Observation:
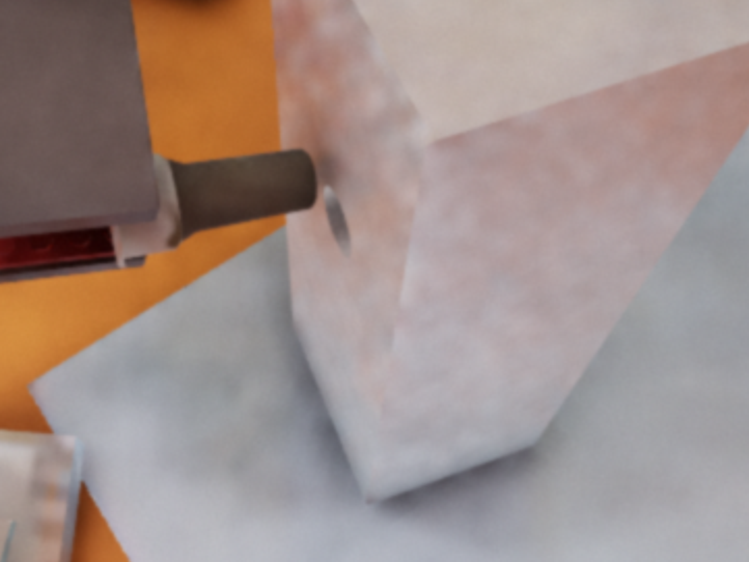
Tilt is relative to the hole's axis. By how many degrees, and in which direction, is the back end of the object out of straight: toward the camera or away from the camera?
3°, toward the camera
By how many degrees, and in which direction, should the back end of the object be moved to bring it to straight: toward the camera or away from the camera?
3°, away from the camera
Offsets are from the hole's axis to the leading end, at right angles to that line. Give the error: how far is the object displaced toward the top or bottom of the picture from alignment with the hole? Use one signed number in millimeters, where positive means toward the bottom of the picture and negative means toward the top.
-7 mm
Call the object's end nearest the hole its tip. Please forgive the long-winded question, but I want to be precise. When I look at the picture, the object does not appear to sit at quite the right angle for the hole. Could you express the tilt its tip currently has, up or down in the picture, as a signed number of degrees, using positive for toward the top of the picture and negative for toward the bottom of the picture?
-8°
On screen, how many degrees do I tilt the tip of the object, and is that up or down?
8°, up
